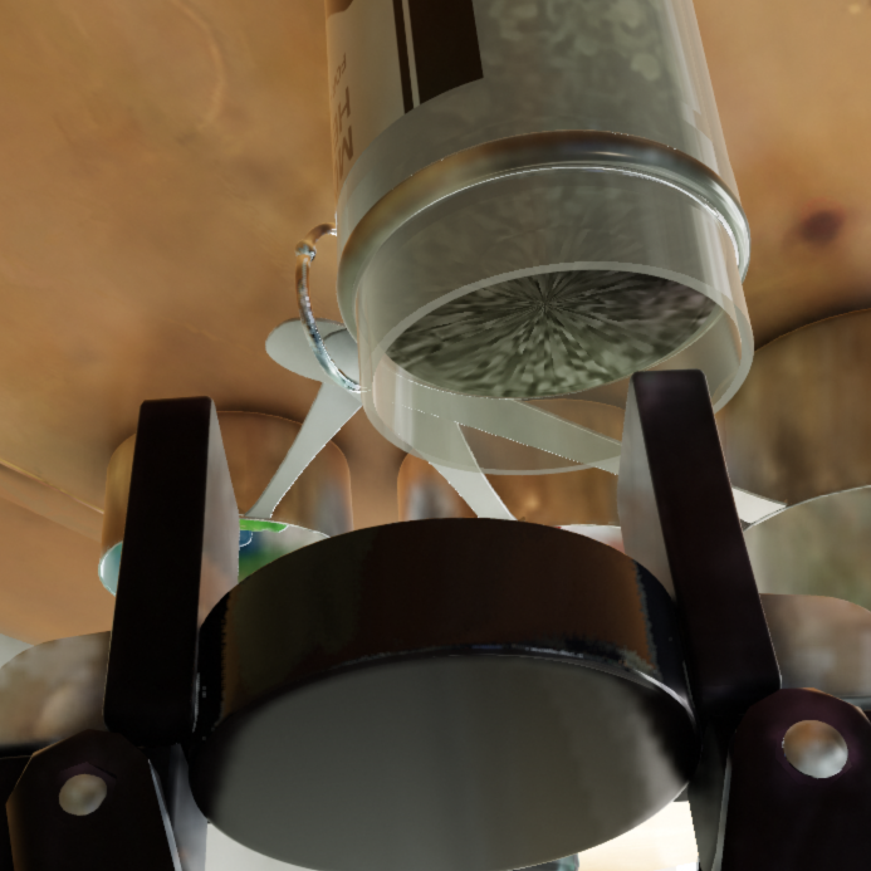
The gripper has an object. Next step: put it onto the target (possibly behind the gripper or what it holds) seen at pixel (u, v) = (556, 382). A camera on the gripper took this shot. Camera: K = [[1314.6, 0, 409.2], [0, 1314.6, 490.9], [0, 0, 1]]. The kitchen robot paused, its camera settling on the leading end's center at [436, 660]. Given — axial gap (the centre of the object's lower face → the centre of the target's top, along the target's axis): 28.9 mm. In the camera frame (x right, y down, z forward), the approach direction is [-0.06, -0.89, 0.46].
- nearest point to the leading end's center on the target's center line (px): [591, 648]
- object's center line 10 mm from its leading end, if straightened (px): [444, 766]
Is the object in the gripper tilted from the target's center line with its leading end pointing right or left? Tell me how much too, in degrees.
left, 1 degree
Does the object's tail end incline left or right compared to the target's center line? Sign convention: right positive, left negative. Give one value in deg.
1
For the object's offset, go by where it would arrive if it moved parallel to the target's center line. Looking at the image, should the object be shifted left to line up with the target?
No
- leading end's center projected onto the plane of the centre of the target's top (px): [416, 394]
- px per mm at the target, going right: 9.8
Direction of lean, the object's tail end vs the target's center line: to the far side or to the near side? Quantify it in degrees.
near side, 10 degrees
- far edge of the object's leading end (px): [458, 766]
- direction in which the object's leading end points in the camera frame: [-0.06, -0.79, 0.61]
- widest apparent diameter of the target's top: 397 px
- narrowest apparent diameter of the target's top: 207 px
